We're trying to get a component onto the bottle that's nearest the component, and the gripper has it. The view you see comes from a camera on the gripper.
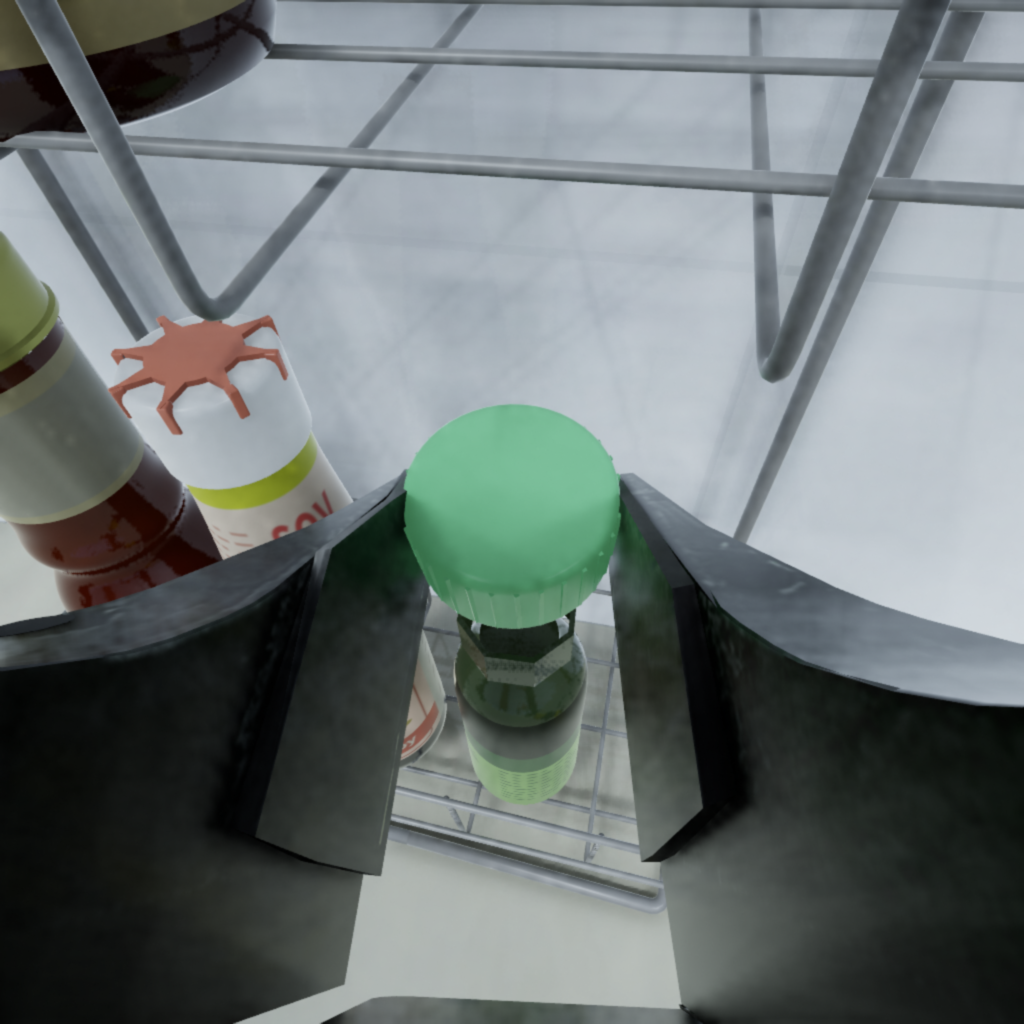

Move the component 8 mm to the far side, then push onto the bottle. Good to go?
Not yet. Swing the component's tail end 9 degrees to the far side, pivoting on its leading end. Then make that move, and push it straight on.
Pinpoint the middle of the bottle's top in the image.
(518, 605)
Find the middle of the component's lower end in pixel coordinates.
(514, 535)
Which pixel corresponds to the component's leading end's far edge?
(509, 454)
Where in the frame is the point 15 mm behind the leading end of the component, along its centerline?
(510, 495)
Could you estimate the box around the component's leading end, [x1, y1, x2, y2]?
[417, 455, 613, 630]
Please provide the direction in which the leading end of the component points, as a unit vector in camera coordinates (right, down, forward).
[0.04, 0.48, 0.87]
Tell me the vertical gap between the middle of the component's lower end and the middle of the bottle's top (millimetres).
41 mm
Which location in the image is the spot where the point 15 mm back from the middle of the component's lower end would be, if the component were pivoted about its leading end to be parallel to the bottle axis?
(511, 483)
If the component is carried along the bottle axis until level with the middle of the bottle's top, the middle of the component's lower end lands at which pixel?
(520, 635)
